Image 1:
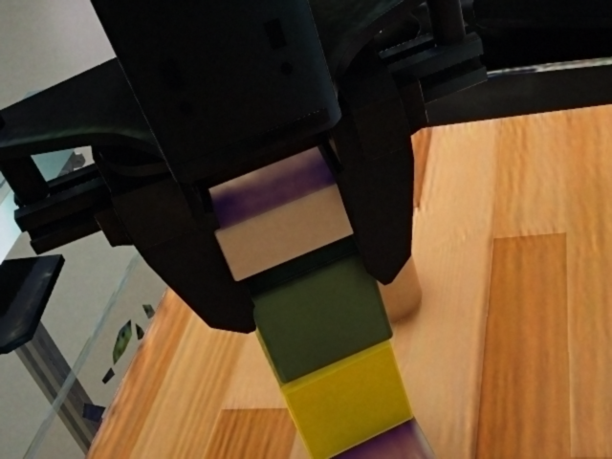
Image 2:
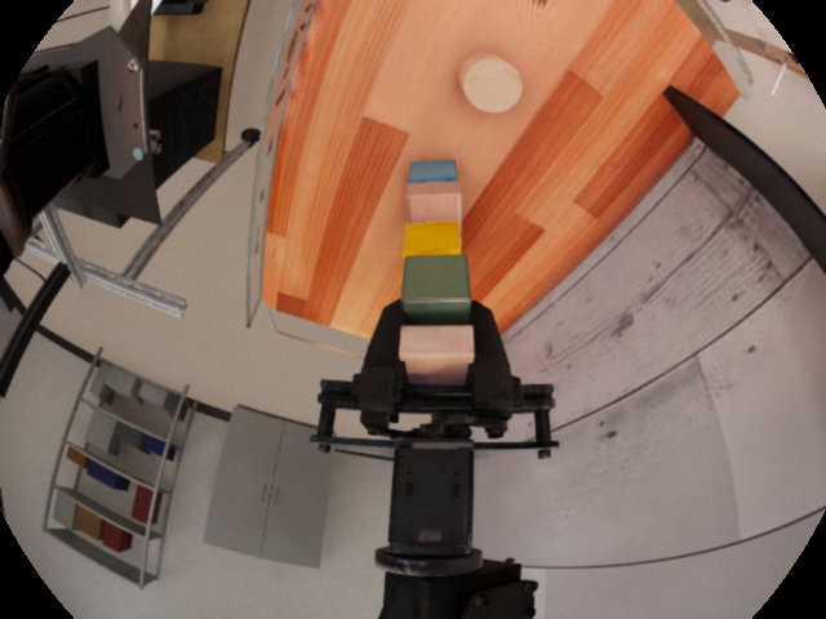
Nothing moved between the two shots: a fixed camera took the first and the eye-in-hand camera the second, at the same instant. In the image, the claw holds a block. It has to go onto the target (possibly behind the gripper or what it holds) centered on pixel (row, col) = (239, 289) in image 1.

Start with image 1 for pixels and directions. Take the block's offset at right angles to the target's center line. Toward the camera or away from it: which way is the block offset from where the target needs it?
Toward

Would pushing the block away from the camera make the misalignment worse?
No

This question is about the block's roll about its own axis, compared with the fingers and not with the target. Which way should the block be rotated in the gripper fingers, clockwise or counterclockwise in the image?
Clockwise

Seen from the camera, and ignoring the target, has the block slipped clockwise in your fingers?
No

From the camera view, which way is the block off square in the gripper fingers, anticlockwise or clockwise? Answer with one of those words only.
anticlockwise
